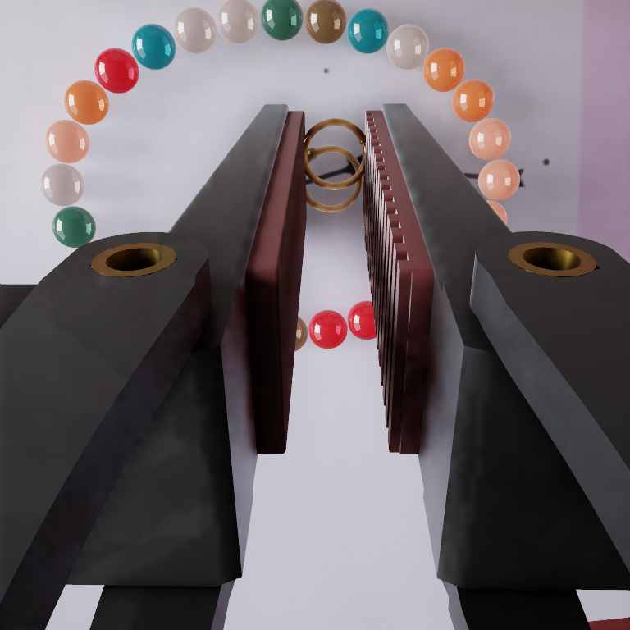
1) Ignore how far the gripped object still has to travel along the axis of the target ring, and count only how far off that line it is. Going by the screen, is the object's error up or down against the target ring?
The error is up on the screen.

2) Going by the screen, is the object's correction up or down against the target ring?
The correction is down on the screen.

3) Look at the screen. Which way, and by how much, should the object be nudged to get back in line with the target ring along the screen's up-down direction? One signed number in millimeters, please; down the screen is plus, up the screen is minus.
+4 mm

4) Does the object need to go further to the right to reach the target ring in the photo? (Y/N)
N
